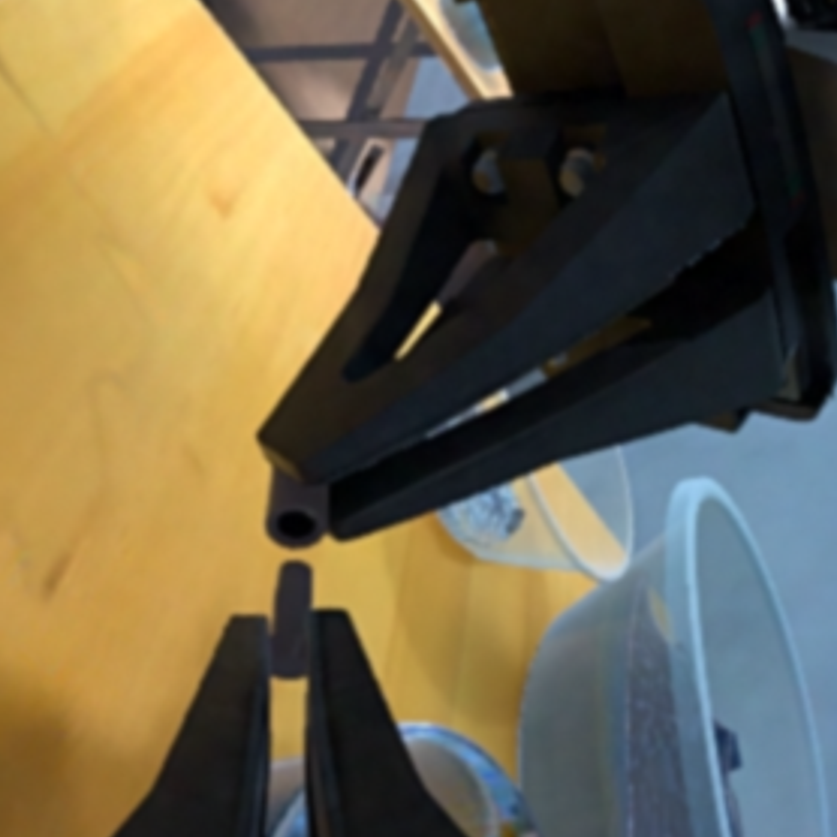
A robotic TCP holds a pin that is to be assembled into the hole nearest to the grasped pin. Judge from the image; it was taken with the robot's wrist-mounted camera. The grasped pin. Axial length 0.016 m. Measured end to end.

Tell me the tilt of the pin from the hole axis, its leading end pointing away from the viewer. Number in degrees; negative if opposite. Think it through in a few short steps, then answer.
Leading end at [295, 569]
10 mm back along its center line: [290, 629]
If it were straight, that would be at [291, 621]
The difference has a component of 8.3 px away from the viewer
At about 5.03 px/mm, that's 8.3 / 5.03 = 1.7 mm
Its rear end leans asin(1.7 / 10) = 10° that way, so its leading end points toward the viewer
=> -10
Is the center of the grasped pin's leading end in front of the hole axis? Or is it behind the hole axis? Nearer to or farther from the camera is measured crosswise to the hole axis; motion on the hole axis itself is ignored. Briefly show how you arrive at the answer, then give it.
Leading end at [295, 569], hole at [295, 527]
Gap along the axis ≈ 3.8 mm
Pushed straight in, it lands at [297, 550]
Its miss has a component of 22.6 px away from the viewer
Scale that way ≈ 5.23 px/mm
Offset = 22.6 / 5.23 = 4.3 mm
=> Behind
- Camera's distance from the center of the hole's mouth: 11.3 cm
